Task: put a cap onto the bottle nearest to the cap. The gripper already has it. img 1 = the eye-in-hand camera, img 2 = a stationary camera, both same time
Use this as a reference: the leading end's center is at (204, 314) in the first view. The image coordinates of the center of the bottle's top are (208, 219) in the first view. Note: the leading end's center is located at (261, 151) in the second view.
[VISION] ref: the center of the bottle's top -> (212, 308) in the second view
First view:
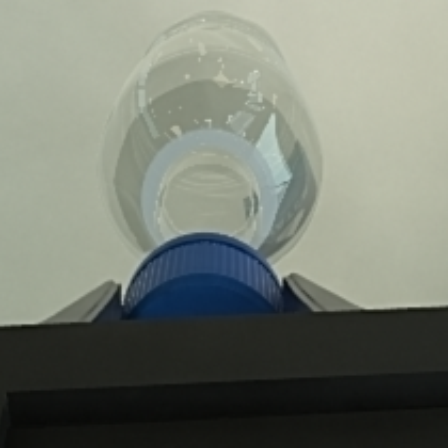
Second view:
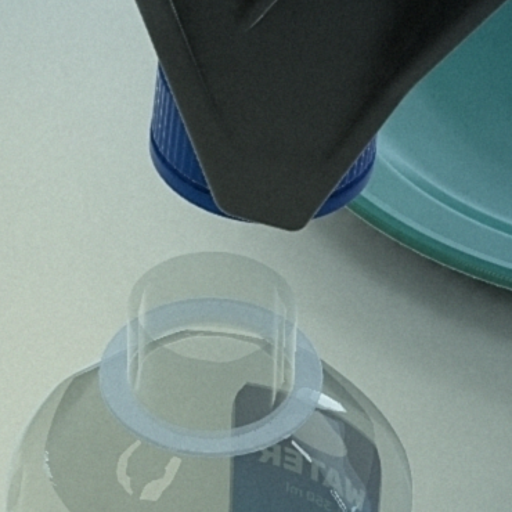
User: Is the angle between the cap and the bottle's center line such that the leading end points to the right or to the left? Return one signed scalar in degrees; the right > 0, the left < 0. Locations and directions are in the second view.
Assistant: -4

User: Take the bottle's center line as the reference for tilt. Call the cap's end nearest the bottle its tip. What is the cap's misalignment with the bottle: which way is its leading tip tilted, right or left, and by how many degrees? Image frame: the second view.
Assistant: Left, 4 degrees

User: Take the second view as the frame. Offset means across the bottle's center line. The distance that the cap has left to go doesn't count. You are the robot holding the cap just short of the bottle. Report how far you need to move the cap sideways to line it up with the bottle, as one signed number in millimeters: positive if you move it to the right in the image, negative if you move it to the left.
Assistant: -6.2 mm

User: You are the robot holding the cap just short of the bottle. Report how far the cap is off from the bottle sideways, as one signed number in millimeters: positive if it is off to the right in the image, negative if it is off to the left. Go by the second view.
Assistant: +6.2 mm

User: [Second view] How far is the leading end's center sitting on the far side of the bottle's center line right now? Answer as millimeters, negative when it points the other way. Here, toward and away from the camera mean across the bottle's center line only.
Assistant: 0.8

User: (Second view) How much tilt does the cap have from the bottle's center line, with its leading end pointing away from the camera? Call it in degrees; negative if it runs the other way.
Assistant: -1
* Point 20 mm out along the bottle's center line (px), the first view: (207, 259)
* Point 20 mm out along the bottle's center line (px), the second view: (214, 199)
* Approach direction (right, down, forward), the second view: [0.02, 0.72, 0.70]
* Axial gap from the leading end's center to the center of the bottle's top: 28.0 mm
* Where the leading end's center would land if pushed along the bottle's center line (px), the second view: (256, 305)
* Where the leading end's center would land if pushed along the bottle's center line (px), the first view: (206, 249)
